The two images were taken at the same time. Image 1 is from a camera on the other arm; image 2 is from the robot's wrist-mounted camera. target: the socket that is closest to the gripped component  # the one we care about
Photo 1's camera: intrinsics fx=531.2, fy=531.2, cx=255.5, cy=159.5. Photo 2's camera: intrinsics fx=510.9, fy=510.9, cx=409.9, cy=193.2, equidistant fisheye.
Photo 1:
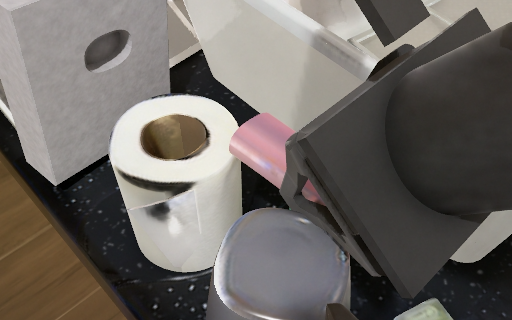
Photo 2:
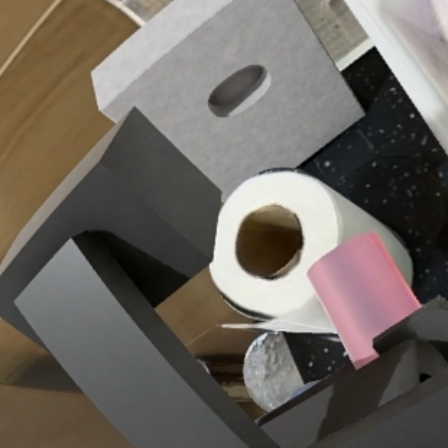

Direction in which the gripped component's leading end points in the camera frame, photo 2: [-0.50, -0.73, 0.47]
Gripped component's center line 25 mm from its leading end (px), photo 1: (282,156)
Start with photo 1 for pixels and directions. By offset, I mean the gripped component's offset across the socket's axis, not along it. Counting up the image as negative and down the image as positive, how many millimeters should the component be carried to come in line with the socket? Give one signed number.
+4 mm
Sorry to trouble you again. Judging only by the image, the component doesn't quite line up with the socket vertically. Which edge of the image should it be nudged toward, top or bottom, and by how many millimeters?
Bottom, 4 mm
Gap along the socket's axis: 124 mm
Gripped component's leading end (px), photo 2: (343,257)
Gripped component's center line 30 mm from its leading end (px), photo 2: (377,317)
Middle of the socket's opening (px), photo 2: (239,91)
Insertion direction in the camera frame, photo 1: [-0.76, -0.50, 0.41]
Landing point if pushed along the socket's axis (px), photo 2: (236,86)
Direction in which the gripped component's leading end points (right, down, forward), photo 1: [-0.72, -0.53, 0.45]
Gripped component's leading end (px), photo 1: (250,133)
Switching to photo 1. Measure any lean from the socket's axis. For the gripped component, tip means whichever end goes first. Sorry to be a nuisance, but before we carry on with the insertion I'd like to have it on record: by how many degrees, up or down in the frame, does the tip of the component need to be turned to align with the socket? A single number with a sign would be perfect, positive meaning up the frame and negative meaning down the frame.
-3°
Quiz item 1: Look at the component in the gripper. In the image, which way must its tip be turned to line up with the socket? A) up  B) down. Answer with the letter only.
B
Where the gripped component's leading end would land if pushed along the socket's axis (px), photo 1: (109,44)
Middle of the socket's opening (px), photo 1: (109,51)
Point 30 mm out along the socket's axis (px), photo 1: (138,70)
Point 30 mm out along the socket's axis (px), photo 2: (258,124)
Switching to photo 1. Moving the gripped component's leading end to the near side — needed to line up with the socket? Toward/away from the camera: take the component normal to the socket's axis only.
No
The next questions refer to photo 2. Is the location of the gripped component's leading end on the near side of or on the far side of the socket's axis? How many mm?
Near side, 5 mm
